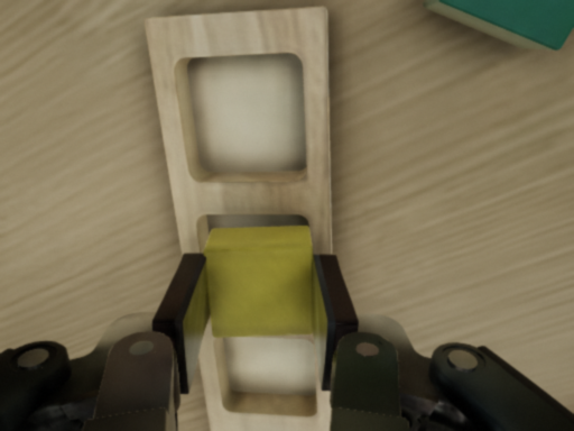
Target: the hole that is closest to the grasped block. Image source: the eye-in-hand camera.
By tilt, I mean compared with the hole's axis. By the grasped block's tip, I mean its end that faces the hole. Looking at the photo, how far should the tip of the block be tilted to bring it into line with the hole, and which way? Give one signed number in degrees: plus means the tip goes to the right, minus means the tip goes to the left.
7°

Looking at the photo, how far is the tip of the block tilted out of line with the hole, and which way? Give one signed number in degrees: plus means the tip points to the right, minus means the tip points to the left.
-7°

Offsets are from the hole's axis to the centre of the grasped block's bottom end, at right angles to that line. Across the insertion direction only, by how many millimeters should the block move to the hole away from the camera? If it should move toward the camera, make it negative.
+4.6 mm

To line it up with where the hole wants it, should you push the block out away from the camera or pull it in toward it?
Push out

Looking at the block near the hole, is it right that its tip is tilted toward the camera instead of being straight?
No

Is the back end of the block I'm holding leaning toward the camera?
Yes.

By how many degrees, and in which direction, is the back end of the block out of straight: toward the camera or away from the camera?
4°, toward the camera

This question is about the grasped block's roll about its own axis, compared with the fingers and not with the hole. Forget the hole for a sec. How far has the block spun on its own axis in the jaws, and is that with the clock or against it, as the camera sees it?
3 degrees against the clock

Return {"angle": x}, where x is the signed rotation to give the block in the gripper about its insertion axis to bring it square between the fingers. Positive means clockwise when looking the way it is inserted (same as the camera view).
{"angle": 3}

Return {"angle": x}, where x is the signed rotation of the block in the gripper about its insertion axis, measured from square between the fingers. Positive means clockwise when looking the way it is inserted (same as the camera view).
{"angle": -3}

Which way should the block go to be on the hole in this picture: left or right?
left
